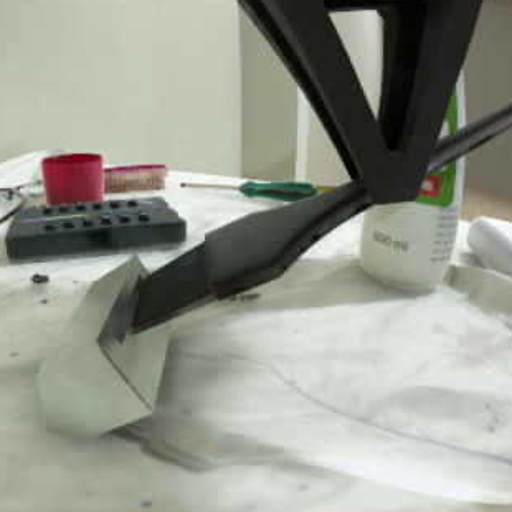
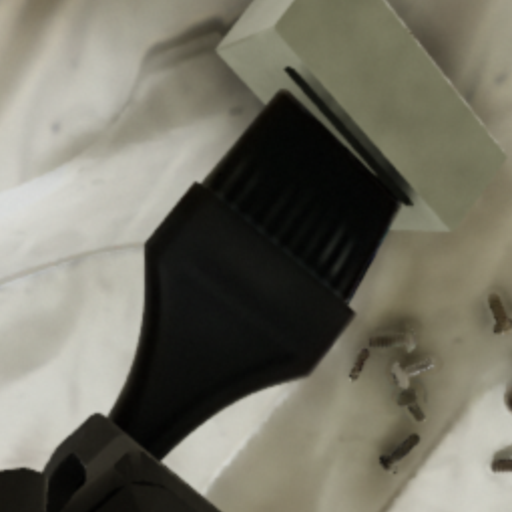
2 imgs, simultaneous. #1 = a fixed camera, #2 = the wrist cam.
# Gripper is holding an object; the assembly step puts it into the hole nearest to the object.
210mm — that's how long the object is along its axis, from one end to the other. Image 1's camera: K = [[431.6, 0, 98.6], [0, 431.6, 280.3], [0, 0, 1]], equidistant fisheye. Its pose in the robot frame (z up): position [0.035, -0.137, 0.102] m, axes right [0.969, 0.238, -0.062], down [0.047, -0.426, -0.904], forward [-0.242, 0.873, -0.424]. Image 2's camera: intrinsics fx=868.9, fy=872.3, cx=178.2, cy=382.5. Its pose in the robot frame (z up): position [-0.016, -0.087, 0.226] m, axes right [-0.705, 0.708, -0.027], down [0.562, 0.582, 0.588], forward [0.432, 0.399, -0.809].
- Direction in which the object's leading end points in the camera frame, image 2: [0.59, -0.81, 0.00]
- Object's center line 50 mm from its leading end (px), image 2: (217, 323)
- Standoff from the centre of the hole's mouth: 2 mm
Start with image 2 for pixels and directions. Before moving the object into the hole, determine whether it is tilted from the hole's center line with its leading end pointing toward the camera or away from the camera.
Toward
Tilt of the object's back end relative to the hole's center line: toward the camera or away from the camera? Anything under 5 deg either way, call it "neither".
Away
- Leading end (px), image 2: (346, 147)
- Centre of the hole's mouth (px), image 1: (132, 305)
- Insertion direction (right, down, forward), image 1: [-0.76, 0.47, 0.44]
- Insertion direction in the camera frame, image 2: [0.60, -0.80, 0.10]
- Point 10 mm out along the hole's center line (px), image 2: (325, 173)
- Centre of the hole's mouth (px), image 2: (351, 139)
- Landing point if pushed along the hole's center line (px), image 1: (132, 305)
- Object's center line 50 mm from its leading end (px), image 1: (273, 237)
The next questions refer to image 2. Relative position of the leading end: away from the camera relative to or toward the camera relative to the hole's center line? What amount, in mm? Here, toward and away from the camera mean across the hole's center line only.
0 mm
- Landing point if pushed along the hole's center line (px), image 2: (351, 140)
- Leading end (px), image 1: (137, 303)
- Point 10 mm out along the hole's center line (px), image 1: (156, 291)
